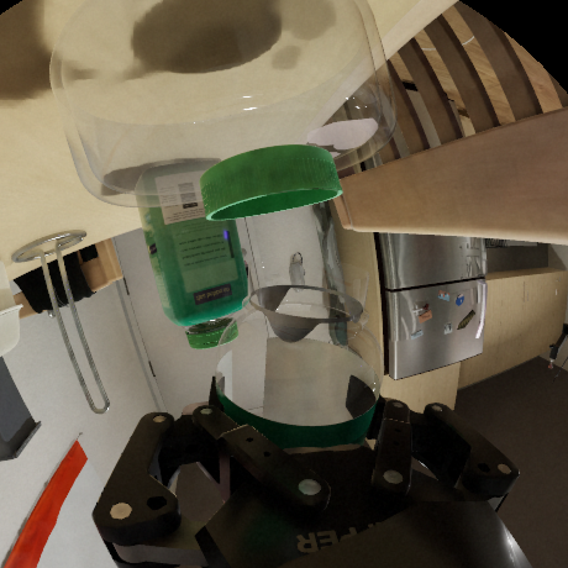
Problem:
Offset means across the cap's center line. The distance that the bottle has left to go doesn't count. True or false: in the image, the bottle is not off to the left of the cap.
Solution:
True
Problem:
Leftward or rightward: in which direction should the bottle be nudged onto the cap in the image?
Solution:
Leftward
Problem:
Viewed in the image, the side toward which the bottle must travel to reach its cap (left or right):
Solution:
Left
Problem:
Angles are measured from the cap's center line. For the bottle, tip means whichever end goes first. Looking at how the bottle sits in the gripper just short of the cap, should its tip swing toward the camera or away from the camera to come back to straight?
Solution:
Its tip should swing 5° away from the camera.
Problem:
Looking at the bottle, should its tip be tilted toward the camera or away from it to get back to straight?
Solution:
away
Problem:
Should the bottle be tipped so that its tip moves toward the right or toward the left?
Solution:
Its tip should move toward the left.
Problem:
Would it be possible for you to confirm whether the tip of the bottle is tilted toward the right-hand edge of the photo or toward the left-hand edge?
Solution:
It is tilted toward the right-hand edge.
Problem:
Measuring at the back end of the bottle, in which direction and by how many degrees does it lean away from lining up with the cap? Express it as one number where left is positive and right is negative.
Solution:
+13°
